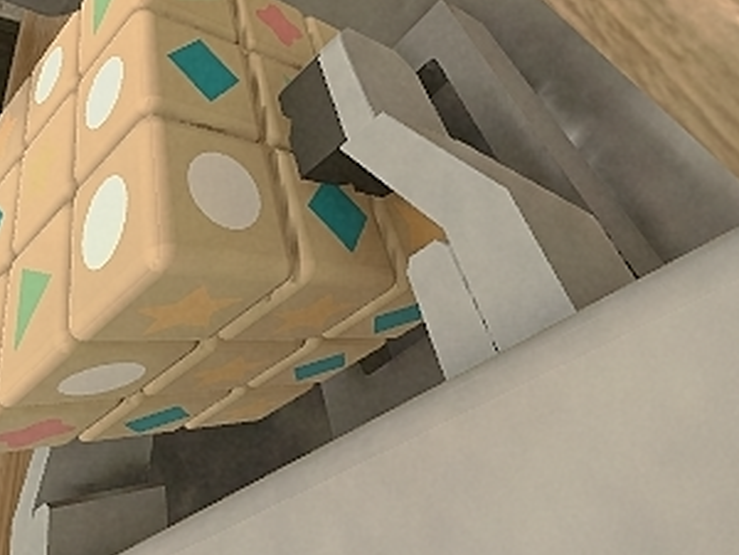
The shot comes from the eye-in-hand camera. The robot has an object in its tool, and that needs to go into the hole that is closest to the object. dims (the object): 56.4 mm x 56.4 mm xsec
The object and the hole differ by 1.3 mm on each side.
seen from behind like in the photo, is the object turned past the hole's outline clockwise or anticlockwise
clockwise
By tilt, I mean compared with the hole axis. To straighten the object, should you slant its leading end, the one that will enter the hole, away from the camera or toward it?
toward
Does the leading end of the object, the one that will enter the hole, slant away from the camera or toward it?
away
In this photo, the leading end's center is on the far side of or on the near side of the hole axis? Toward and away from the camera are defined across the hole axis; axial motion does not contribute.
Near side
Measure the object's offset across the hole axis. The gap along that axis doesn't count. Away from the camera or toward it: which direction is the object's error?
Toward the camera.
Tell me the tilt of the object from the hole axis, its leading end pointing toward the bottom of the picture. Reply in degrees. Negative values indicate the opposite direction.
-1
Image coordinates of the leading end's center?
[317, 219]
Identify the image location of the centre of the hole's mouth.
[401, 206]
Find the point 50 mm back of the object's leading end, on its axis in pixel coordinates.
[83, 177]
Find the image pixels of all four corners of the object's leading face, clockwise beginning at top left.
[220, 176], [365, 41], [479, 290], [261, 421]
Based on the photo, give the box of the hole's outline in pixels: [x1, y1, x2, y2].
[306, 55, 552, 378]
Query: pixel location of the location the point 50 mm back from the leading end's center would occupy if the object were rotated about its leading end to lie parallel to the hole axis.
[79, 169]
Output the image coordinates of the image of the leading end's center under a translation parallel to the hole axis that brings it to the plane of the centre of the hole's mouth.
[422, 241]
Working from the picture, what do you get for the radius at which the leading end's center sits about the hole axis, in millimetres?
11 mm
